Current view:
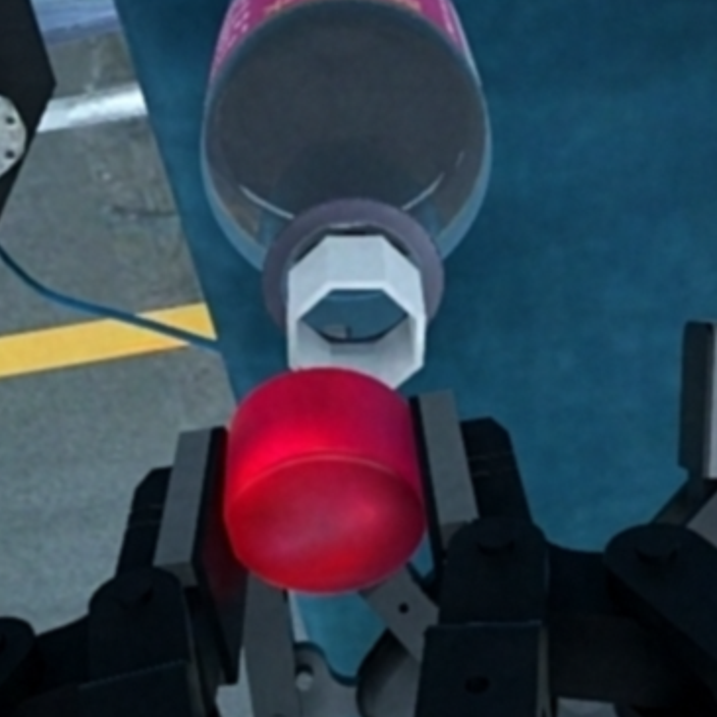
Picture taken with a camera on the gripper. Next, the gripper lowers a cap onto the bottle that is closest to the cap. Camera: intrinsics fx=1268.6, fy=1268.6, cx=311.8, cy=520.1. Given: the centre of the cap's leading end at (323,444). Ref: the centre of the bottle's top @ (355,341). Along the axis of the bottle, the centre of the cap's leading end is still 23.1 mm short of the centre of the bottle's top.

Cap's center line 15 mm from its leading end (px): (325,509)
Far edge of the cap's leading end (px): (326,515)
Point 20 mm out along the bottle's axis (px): (359,408)
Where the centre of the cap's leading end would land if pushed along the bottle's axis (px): (322,365)
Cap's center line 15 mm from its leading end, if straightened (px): (324,504)
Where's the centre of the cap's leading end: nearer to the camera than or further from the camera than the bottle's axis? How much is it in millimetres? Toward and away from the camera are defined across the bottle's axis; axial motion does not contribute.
Further, 4.4 mm
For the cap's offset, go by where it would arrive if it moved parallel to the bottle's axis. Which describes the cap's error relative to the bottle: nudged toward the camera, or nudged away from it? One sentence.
It's nudged away from the camera.
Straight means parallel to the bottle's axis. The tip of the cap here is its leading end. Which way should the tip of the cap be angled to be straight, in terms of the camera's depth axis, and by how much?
Away from the camera, 4°
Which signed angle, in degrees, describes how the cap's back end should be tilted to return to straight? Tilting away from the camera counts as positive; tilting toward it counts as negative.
-4°
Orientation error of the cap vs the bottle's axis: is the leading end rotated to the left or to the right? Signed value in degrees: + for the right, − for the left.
0
